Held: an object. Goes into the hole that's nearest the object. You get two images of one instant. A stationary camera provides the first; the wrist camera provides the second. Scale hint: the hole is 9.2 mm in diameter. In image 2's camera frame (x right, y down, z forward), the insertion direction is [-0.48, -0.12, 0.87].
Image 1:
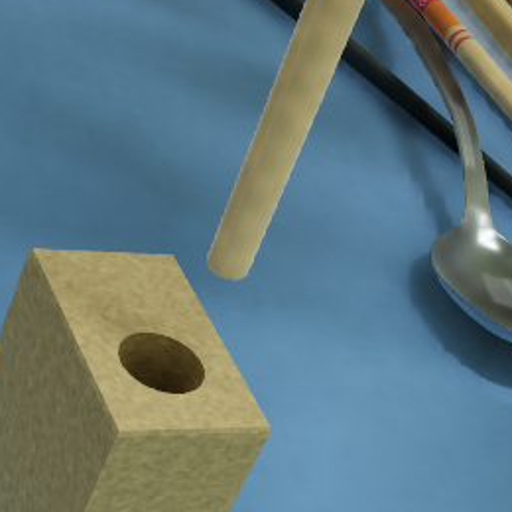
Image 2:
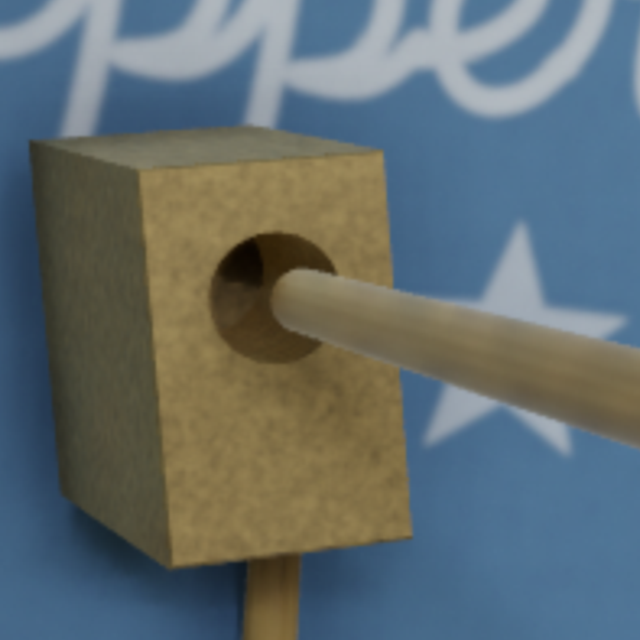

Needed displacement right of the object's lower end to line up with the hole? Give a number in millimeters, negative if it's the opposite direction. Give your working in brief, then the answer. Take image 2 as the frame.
Leading end at (299,299), hole at (275,298)
Gap along the axis ≈ 13.2 mm
Pushed straight in, it lands at (251,282)
Its miss has a component of 24.2 px left
Scale that way ≈ 14.55 px/mm
Offset = 24.2 / 14.55 = 1.7 mm
So: 1.7
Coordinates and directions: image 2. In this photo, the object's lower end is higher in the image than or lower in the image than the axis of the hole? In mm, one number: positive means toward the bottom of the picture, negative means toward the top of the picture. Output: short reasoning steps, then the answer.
Leading end at (299,299), hole at (275,298)
Gap along the axis ≈ 13.2 mm
Pushed straight in, it lands at (251,282)
Its miss has a component of 16.7 px toward the top of the picture
Scale that way ≈ 14.41 px/mm
Offset = 16.7 / 14.41 = 1.2 mm
So: -1.2
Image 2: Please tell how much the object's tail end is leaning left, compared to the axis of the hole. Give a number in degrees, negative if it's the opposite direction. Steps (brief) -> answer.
Leading end at (299,299)
50 mm back along its center line: (571,378)
If it were straight, that would be at (536,382)
The difference has a component of 34.6 px right
At about 18.01 px/mm, that's 34.6 / 18.01 = 1.9 mm
Its tail end leans asin(1.9 / 50) = 2° that way, so its leading end points left
So: -2
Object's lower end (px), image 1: (225,269)
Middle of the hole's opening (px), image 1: (161,362)
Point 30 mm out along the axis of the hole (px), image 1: (270,115)
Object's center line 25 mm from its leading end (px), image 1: (316,45)
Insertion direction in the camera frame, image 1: [-0.38, 0.75, 0.54]
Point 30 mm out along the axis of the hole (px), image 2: (396,341)
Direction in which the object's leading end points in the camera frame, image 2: [-0.51, -0.11, 0.85]
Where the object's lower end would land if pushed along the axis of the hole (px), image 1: (180,370)
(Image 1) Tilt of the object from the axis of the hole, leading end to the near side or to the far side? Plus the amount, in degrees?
Far side, 1°
